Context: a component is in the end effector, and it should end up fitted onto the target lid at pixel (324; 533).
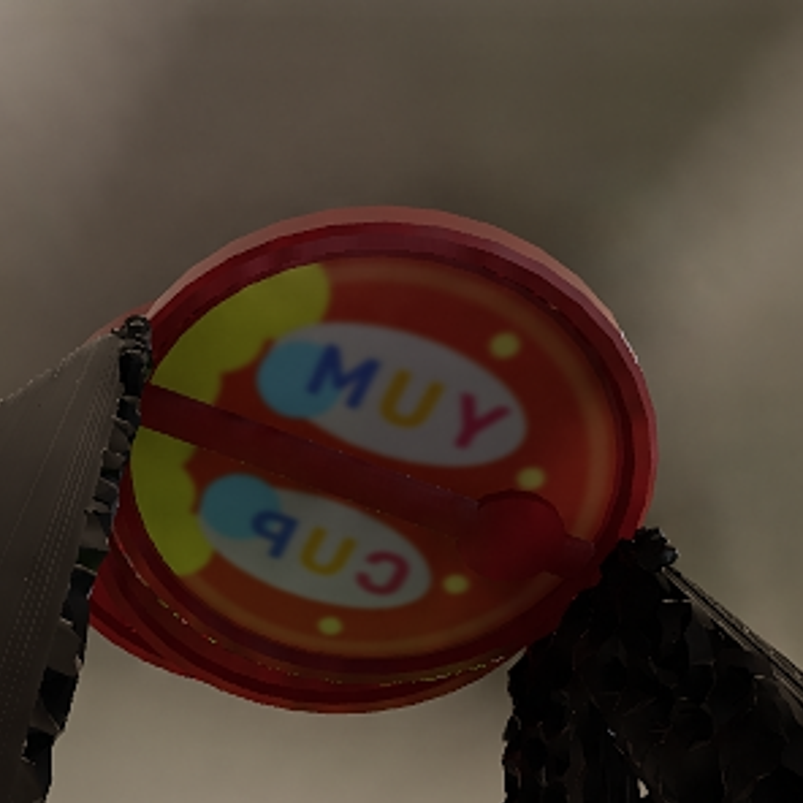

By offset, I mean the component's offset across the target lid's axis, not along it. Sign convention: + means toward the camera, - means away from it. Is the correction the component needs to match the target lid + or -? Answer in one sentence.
The correction is -.
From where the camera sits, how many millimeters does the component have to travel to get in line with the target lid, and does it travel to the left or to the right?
4 mm, to the left
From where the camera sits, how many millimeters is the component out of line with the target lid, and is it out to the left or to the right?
4 mm, to the right
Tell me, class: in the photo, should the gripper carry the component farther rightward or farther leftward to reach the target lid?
It should carry it farther leftward.
